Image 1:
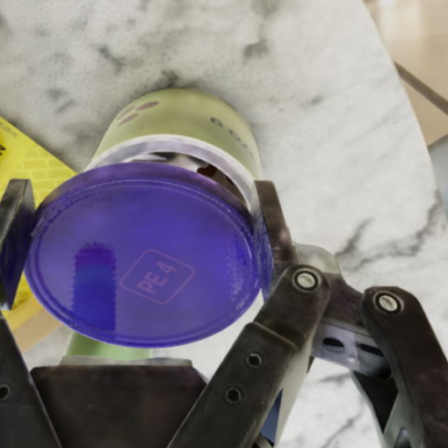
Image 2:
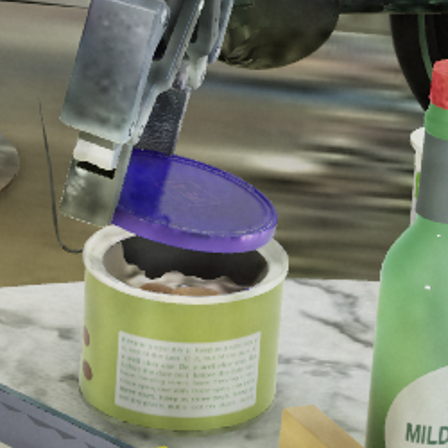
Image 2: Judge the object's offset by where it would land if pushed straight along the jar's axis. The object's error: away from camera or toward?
Toward the camera.

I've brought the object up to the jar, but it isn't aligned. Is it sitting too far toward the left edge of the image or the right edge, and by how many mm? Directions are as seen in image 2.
The left edge, 7 mm

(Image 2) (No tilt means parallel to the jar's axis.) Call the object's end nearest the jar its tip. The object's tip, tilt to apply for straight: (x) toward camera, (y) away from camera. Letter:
y

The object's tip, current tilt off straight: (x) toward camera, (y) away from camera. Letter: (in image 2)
x

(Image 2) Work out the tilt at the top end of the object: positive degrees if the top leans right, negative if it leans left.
+11.6°

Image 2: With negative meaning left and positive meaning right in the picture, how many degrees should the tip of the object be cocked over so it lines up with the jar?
11.6°

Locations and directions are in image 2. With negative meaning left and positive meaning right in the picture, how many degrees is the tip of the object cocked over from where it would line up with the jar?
-11.6°
